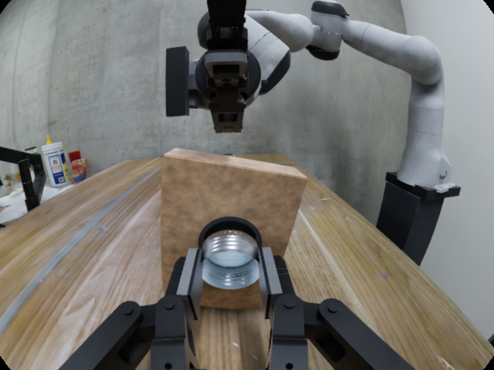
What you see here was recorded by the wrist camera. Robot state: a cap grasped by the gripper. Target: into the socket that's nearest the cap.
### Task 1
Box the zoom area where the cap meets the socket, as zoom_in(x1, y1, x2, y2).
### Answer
zoom_in(170, 180, 280, 290)
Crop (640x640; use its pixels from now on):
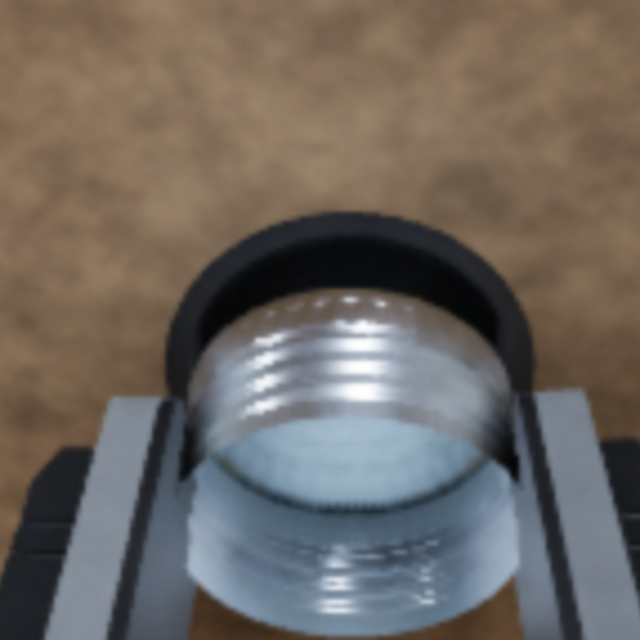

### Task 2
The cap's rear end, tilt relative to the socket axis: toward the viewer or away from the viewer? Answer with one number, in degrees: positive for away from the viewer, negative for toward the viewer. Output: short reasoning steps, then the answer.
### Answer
If it were straight, the cap would be seen about 36° from end-on
It's seen about 46° from end-on
Its rear end leans 46 - 36 = 10° away from the viewer, so its leading end points toward the viewer
Answer: 10
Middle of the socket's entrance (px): (350, 377)
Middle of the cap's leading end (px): (350, 406)
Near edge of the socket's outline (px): (347, 234)
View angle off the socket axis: 35°
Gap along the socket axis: 5.5 mm
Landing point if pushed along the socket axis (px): (349, 378)
